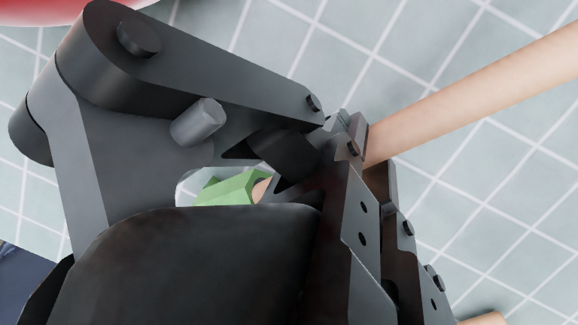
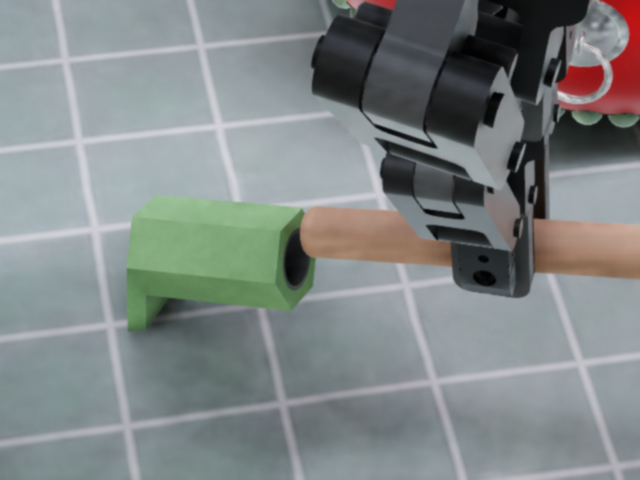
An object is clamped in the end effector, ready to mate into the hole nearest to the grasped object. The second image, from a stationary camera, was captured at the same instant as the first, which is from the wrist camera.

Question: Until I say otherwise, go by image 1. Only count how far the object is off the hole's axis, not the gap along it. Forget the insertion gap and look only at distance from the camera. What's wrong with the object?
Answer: Too close to the camera.

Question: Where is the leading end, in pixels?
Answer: x=259, y=198

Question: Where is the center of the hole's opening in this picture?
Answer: x=264, y=193

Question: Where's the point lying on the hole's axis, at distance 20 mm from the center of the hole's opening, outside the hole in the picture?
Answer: x=291, y=184

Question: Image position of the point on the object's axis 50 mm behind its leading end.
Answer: x=337, y=161

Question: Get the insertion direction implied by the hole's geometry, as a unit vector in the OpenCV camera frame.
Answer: [-0.76, 0.30, 0.58]

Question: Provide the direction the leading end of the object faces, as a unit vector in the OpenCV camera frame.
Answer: [-0.73, 0.38, 0.56]

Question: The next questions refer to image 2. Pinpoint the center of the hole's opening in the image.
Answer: x=296, y=259

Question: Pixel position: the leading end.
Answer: x=305, y=231

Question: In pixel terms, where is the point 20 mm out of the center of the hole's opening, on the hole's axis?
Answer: x=358, y=265

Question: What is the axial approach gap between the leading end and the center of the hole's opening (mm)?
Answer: 4.6 mm

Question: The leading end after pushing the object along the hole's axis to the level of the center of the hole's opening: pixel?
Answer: x=291, y=229

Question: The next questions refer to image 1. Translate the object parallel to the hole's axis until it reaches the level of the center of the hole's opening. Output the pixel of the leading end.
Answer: x=253, y=200

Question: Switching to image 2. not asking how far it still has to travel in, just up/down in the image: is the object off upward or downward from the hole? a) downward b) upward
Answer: b

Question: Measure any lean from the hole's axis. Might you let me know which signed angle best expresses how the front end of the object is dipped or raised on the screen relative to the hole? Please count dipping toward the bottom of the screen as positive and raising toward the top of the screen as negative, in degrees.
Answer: +1.6°
